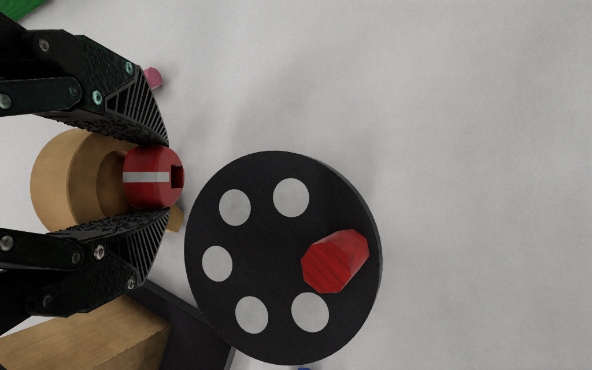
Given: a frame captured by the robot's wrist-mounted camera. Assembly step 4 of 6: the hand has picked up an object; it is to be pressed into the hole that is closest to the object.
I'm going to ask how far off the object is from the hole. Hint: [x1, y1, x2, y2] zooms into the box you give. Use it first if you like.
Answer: [60, 110, 200, 250]
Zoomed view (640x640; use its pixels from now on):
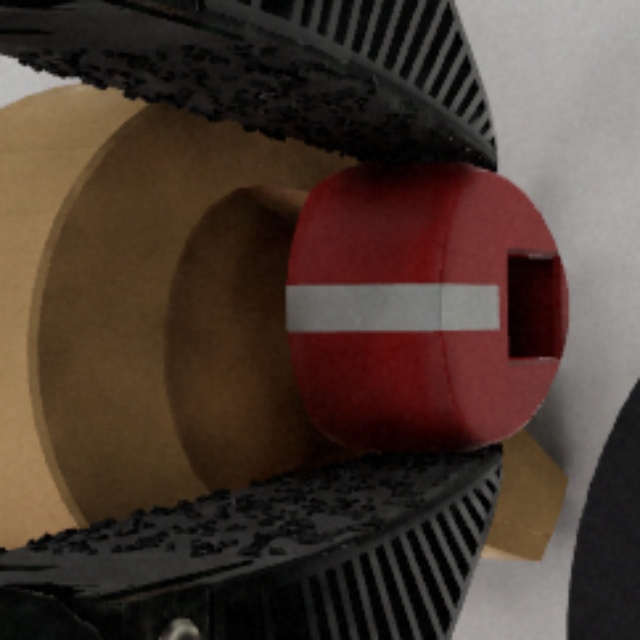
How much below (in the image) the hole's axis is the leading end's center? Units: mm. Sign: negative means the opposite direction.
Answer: -4.8
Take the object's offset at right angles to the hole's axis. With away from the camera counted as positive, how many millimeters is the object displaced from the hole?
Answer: 2.9 mm
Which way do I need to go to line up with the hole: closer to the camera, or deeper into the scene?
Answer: Closer to the camera.
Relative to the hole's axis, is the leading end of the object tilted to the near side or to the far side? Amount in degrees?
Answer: 14 degrees to the near side
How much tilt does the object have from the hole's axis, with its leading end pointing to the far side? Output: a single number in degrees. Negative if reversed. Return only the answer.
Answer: -14
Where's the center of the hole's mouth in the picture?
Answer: (299, 349)
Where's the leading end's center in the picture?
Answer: (361, 308)
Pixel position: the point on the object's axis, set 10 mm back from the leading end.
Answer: (441, 307)
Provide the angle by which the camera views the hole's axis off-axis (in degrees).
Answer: 43
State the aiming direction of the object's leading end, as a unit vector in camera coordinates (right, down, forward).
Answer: [-0.99, 0.00, 0.14]
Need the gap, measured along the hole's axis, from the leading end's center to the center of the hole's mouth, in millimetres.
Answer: 6.4
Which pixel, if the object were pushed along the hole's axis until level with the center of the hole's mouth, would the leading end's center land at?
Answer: (319, 308)
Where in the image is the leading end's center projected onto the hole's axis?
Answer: (341, 349)
